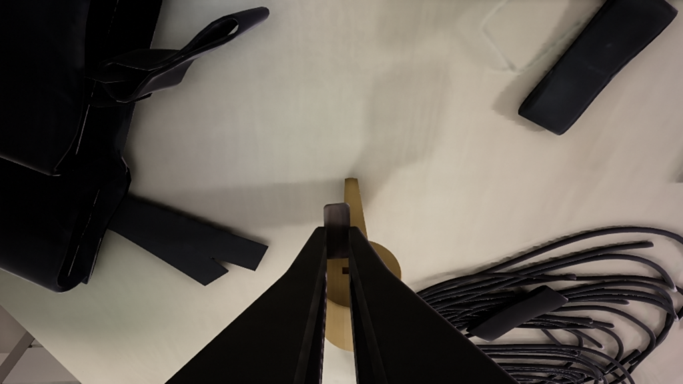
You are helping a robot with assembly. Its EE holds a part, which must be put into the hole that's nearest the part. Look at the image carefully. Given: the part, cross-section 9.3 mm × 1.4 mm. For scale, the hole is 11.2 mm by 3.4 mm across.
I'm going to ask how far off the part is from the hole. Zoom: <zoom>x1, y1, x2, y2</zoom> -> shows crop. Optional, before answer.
<zoom>270, 180, 410, 320</zoom>
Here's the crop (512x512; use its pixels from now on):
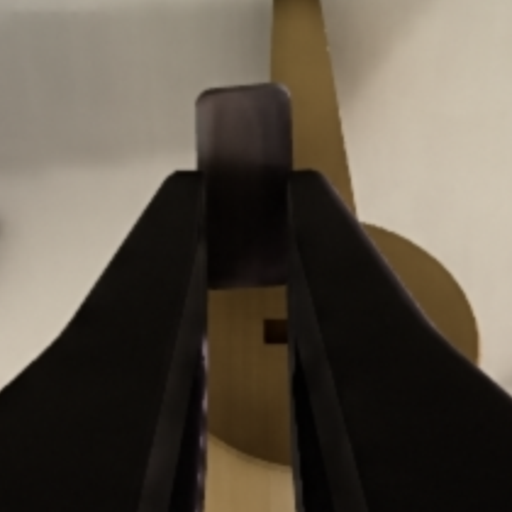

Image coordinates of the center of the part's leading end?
(246, 284)

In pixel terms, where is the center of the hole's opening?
(318, 330)

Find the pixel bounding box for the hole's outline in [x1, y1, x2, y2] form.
[263, 316, 373, 344]

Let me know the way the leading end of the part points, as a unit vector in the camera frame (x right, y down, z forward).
[0.03, 0.93, 0.36]

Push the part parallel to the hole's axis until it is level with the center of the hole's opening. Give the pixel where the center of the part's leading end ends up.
(249, 371)

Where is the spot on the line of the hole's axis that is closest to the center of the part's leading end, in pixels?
(319, 243)

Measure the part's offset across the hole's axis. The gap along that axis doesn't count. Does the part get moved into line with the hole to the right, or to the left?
right

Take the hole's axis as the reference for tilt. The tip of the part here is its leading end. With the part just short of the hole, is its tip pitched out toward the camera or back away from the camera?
Out toward the camera

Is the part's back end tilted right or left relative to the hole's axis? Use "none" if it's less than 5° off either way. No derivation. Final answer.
none

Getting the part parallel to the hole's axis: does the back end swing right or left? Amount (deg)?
right, 1°

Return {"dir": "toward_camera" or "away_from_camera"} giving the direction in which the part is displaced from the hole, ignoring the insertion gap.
{"dir": "toward_camera"}

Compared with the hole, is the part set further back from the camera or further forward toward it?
Further forward
